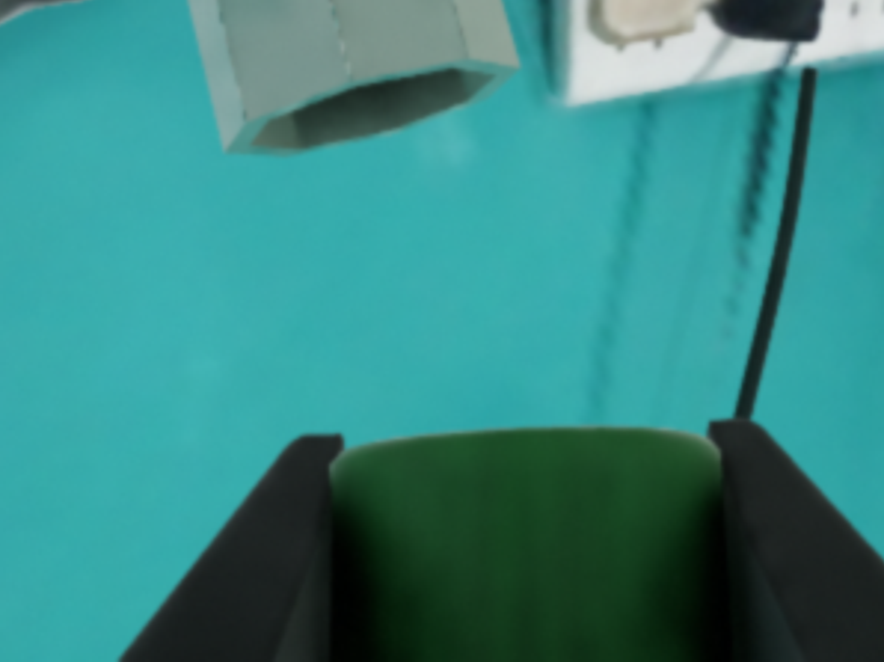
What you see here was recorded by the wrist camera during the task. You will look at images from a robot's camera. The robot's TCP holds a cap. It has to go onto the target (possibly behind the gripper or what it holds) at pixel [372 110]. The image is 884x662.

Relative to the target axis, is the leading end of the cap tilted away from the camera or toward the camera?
away

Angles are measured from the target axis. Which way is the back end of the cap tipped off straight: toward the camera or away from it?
The back end is tipped toward the camera.

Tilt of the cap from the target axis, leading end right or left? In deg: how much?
right, 14 degrees

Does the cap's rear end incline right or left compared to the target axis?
left

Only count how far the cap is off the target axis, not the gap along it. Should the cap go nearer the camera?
Yes

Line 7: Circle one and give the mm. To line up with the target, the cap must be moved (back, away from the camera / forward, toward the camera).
Forward, toward the camera, 3 mm
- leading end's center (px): (524, 443)
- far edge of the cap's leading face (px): (522, 459)
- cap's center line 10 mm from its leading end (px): (529, 627)
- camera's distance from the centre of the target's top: 11.0 cm
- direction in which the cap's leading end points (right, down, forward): [-0.04, -0.94, 0.34]
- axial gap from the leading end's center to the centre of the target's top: 21 mm
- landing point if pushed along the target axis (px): (433, 104)
